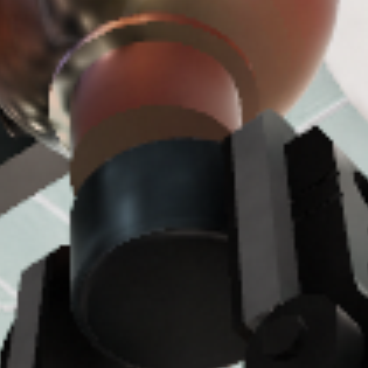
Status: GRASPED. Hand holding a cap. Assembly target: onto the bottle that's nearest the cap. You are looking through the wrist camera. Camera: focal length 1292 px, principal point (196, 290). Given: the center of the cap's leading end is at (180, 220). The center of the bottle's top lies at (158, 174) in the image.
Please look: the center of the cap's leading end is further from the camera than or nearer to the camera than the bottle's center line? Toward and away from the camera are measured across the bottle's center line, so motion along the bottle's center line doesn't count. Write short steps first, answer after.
Leading end at (180, 220), bottle at (158, 174)
Gap along the axis ≈ 6.5 mm
Pushed straight on, it lands at (177, 188)
Its miss has a component of 15.2 px further from the camera
Scale that way ≈ 5.21 px/mm
Offset = 15.2 / 5.21 = 2.9 mm
Answer: further
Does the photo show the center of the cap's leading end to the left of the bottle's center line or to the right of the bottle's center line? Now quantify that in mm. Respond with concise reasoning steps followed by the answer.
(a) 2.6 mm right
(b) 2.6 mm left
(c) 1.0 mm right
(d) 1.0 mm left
Leading end at (180, 220), bottle at (158, 174)
Gap along the axis ≈ 6.5 mm
Pushed straight on, it lands at (177, 188)
Its miss has a component of 18.5 px to the right
Scale that way ≈ 7.08 px/mm
Offset = 18.5 / 7.08 = 2.6 mm
Answer: a
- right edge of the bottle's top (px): (247, 168)
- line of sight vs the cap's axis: 45 deg
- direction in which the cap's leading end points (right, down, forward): [-0.07, -0.74, 0.67]
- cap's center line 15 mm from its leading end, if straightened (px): (185, 300)
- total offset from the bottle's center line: 3.9 mm
